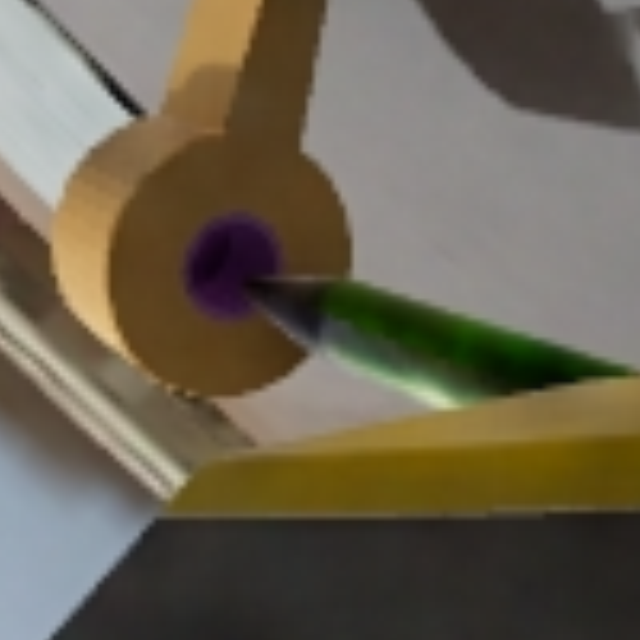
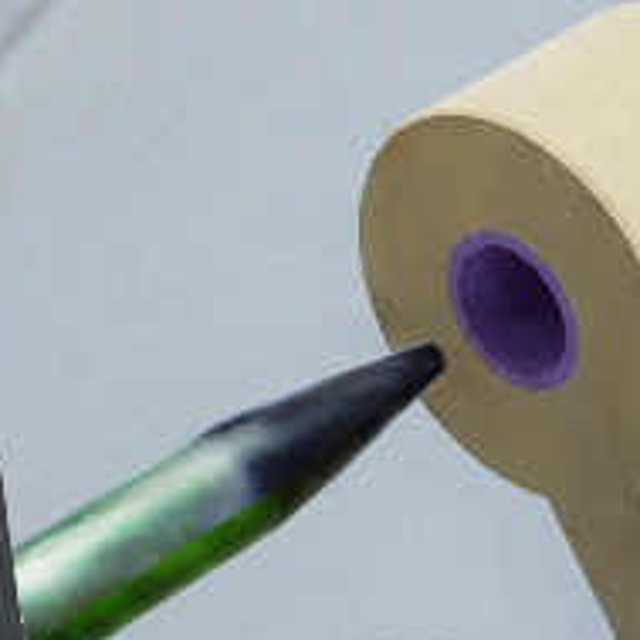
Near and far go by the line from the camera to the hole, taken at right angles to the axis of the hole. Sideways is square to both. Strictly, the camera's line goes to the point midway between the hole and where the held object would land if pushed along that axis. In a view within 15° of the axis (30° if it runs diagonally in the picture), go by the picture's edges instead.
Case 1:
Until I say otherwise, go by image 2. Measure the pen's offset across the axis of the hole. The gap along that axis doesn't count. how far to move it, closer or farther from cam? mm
farther, 2.6 mm
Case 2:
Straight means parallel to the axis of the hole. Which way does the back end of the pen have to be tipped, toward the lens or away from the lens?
Toward the lens
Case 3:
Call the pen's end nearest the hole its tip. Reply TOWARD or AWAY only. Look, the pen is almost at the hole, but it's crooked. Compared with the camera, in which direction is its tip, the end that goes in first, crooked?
TOWARD
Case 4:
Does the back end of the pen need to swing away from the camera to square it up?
No
